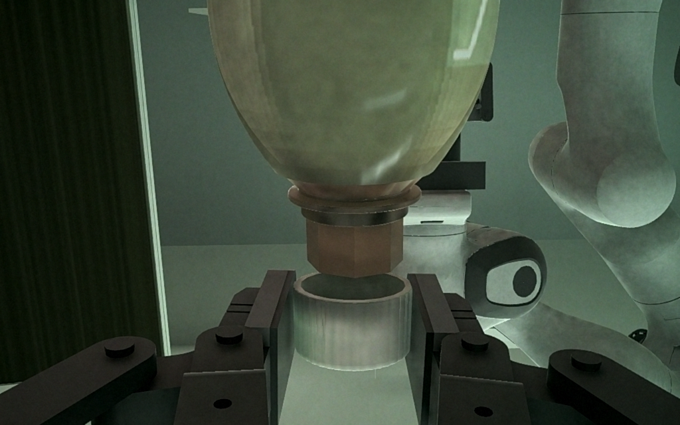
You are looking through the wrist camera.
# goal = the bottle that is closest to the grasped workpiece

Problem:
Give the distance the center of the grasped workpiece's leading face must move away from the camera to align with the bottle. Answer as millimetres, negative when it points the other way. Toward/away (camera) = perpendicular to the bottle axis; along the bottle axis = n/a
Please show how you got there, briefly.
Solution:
Leading end at (352, 283), bottle at (355, 260)
Gap along the axis ≈ 3.5 mm
Pushed straight on, it lands at (352, 270)
Its miss has a component of 10.0 px nearer to the camera
Scale that way ≈ 1.48 px/mm
Offset = 10.0 / 1.48 = 6.8 mm
Answer: 6.8

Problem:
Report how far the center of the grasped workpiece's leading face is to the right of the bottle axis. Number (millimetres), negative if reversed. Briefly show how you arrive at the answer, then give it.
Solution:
Leading end at (352, 283), bottle at (355, 260)
Gap along the axis ≈ 3.5 mm
Pushed straight on, it lands at (352, 270)
Its miss has a component of 2.5 px to the left
Scale that way ≈ 4.13 px/mm
Offset = 2.5 / 4.13 = 0.6 mm
Answer: -0.6

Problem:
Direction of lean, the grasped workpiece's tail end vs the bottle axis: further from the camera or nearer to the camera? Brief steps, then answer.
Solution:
Leading end at (352, 283)
10 mm back along its center line: (352, 323)
If it were straight, that would be at (353, 322)
The difference has a component of 2.0 px nearer to the camera
At about 1.85 px/mm, that's 2.0 / 1.85 = 1.1 mm
Its tail end leans asin(1.1 / 10) = 6° that way, so its leading end points further from the camera
Answer: Nearer
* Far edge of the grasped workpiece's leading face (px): (352, 268)
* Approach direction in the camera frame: [-0.01, -0.96, -0.28]
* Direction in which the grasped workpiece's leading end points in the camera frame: [0.00, -0.99, -0.17]
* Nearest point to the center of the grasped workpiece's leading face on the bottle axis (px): (355, 273)
